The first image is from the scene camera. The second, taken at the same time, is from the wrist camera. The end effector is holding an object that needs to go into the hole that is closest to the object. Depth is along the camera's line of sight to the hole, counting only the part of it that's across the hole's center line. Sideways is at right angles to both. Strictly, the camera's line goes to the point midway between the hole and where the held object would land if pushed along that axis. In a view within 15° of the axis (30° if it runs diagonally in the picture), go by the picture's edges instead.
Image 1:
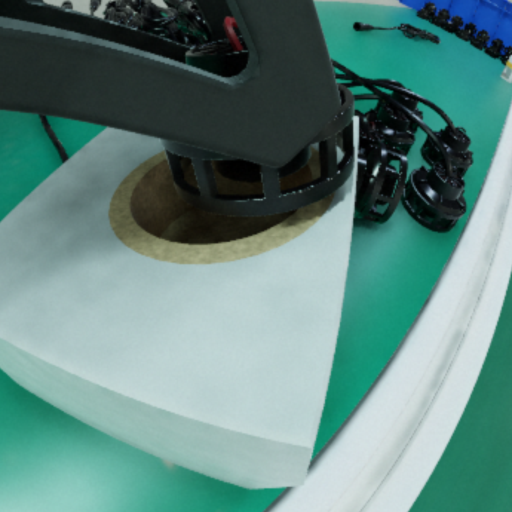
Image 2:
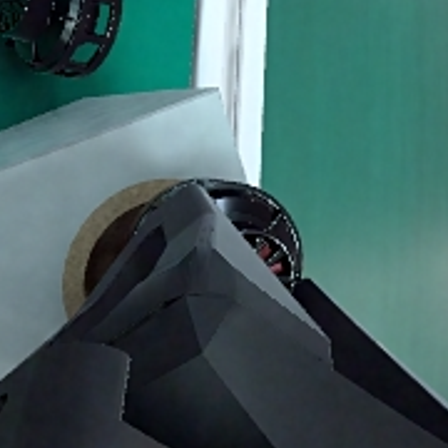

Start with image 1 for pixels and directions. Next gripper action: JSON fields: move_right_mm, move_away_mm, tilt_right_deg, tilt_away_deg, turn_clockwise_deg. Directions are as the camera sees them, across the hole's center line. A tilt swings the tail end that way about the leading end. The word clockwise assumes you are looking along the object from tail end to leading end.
{"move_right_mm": -10.0, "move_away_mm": 0.6, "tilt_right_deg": 2, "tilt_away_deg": -3, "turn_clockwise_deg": 0}
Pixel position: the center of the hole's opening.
(218, 181)
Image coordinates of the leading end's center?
(263, 163)
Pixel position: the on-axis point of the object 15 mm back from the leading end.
(252, 96)
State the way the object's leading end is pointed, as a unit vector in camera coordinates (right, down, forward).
[0.19, 0.79, 0.58]
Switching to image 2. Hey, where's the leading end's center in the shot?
(201, 257)
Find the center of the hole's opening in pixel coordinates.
(165, 282)
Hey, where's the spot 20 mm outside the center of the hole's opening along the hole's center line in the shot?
(202, 303)
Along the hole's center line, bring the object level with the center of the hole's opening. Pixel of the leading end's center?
(195, 255)
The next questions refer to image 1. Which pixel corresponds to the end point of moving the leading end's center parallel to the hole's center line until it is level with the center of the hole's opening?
(264, 175)
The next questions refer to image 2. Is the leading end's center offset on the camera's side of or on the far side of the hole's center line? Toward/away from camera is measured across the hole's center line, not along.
far side
